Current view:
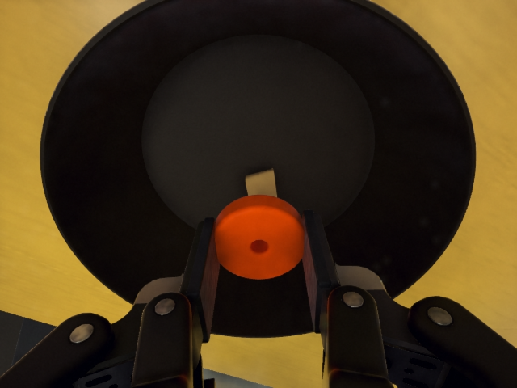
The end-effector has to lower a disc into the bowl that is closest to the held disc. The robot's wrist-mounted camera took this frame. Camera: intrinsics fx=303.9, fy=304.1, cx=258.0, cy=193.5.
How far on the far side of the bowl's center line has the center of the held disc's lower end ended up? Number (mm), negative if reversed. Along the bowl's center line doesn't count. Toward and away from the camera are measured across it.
0
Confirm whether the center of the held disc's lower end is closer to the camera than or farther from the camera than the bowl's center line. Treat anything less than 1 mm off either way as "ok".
ok
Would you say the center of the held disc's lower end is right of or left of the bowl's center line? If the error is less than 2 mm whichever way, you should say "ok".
ok
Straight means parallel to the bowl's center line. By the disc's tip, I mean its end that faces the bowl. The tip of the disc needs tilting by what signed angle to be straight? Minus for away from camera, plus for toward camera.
+2.8°
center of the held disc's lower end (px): x=259, y=230
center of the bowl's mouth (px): x=257, y=225
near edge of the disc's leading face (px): x=259, y=192
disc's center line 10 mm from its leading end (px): x=259, y=247
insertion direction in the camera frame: [0.00, -0.56, 0.83]
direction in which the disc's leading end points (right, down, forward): [-0.01, -0.52, 0.85]
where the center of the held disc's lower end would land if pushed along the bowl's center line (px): x=259, y=226
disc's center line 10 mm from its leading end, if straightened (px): x=259, y=248
